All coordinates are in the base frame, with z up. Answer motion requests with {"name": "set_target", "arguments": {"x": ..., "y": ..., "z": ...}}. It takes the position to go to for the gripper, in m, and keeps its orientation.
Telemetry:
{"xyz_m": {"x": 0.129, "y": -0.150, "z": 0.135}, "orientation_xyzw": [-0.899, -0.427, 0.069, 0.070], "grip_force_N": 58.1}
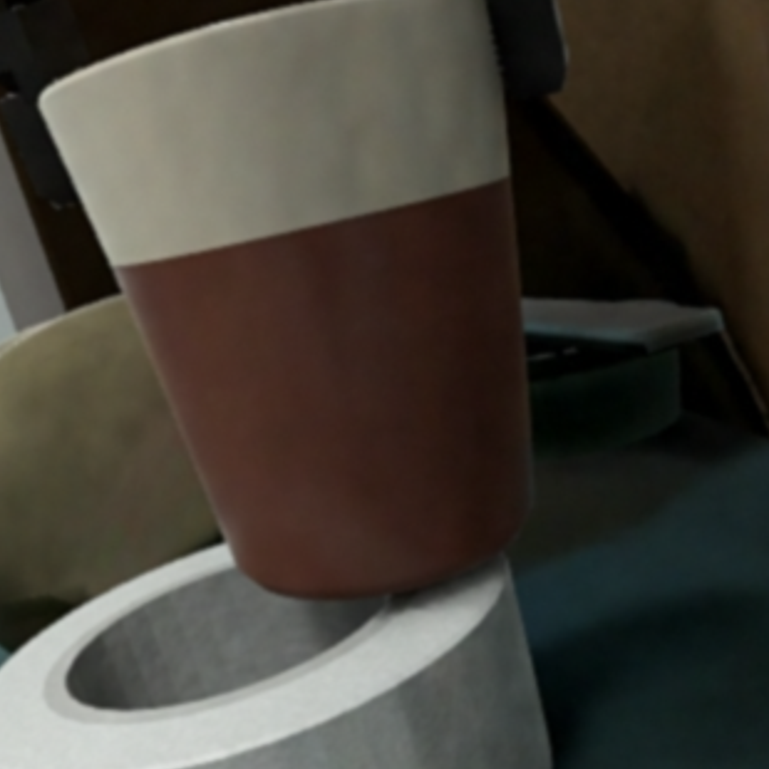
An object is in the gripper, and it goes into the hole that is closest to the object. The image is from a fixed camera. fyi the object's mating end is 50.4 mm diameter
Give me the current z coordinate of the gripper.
0.135
